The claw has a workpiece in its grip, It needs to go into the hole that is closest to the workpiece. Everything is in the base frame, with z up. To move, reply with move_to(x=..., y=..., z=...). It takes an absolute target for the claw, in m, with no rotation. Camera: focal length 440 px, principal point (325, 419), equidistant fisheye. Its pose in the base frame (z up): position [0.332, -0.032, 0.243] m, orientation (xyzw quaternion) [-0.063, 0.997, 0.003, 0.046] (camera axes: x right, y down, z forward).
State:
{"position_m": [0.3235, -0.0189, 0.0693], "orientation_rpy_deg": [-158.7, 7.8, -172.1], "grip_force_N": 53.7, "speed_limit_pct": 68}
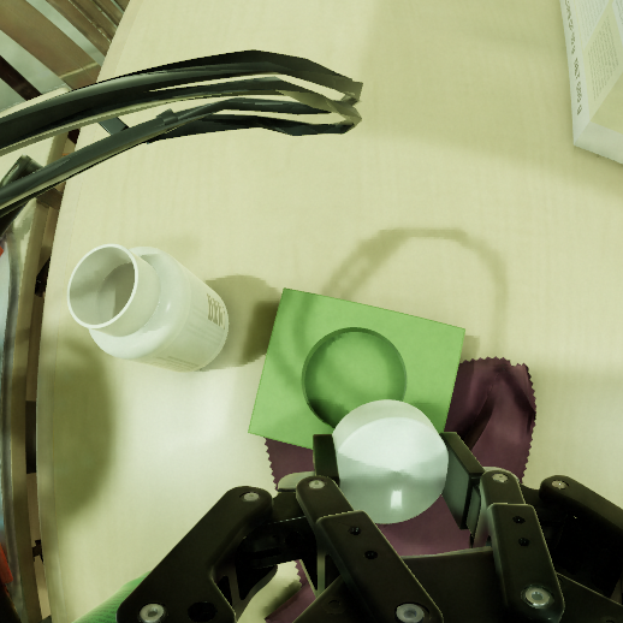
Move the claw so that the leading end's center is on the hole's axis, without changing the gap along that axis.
move_to(x=0.3397, y=-0.0483, z=0.0693)
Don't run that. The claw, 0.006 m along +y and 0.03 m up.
move_to(x=0.3235, y=-0.0129, z=0.0993)
